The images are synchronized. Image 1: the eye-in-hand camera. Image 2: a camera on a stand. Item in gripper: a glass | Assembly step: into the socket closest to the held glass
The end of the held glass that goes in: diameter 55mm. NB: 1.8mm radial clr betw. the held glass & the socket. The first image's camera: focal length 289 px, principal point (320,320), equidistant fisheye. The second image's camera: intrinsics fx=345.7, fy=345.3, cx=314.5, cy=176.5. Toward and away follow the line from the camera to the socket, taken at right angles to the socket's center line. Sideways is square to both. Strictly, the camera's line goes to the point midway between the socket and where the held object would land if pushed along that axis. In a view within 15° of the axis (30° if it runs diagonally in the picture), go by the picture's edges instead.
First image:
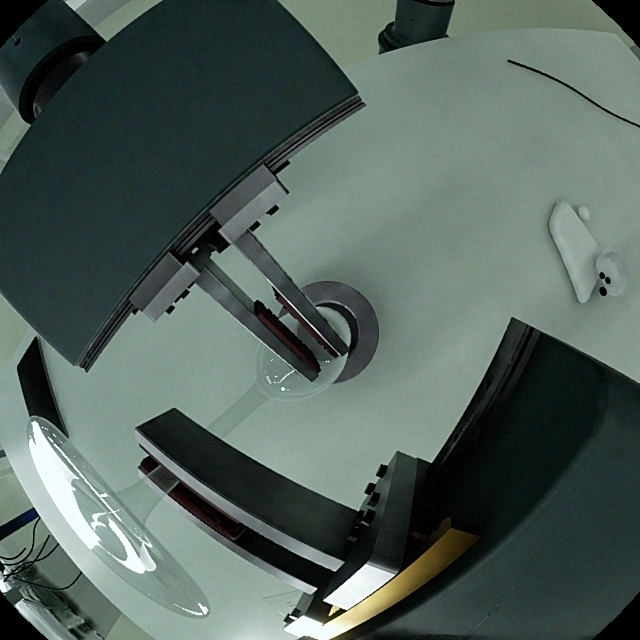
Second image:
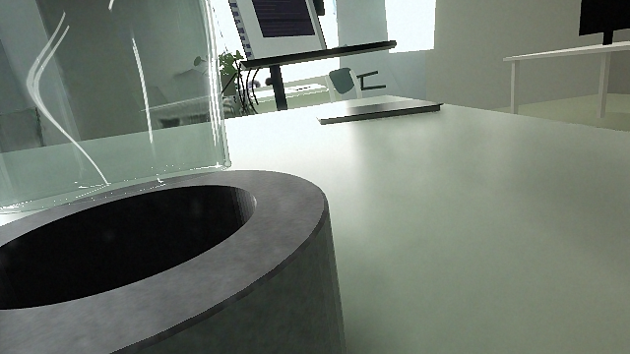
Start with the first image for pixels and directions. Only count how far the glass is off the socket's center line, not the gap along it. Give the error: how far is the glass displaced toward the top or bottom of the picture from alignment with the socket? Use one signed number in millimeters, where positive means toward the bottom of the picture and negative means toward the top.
+1.7 mm

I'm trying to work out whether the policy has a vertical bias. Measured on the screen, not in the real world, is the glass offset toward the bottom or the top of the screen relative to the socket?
Bottom

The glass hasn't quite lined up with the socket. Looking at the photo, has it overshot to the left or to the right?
It has overshot to the left.

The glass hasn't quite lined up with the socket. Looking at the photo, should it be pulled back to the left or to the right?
It should be pulled back to the right.

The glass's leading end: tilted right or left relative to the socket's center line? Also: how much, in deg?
Right, 10°

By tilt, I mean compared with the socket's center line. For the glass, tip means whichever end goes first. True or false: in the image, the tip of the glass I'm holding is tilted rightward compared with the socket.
True

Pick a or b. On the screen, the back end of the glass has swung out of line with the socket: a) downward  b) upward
a
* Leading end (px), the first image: (322,335)
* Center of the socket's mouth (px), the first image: (326,333)
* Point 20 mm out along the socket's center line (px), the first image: (324,333)
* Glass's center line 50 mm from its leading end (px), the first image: (303,352)
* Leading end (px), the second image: (127,189)
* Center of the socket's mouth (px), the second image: (130,226)
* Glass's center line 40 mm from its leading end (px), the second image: (88,22)
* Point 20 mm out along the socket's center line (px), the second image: (104,142)
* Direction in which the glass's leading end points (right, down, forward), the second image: [0.22, 0.98, 0.02]
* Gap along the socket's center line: 8.0 mm
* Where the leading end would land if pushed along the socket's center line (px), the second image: (137,220)
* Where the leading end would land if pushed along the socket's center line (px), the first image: (323,335)

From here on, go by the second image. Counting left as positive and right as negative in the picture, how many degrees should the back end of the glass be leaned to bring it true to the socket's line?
3°

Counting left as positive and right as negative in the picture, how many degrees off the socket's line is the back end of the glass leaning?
-3°
